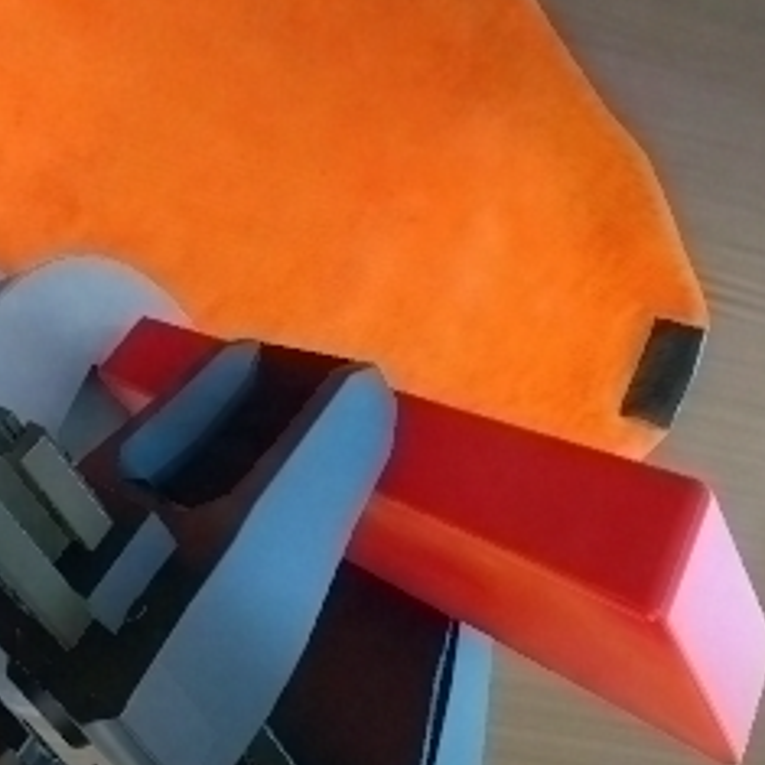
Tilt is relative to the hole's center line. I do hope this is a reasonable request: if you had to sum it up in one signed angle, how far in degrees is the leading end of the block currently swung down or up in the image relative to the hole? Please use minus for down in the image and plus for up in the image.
+24°
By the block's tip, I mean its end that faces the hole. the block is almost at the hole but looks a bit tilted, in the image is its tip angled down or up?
its tip is angled up.
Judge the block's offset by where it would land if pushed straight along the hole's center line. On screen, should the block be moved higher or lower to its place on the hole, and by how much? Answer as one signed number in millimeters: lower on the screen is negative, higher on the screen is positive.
-11 mm
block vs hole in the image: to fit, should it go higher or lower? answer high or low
low
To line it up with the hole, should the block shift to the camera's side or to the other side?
the camera's side
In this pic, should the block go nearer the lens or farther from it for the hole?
Nearer
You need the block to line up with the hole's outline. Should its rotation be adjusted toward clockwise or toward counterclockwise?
It should be adjusted toward clockwise.
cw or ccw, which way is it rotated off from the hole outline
ccw
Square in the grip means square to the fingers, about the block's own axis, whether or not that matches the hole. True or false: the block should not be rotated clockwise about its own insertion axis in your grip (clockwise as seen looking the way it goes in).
False
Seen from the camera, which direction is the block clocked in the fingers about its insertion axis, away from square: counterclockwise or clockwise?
counterclockwise
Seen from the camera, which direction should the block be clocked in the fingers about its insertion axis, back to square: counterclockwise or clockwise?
clockwise
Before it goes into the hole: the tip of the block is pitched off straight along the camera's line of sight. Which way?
Away from the lens
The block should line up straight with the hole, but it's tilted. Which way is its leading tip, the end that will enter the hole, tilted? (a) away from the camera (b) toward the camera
a
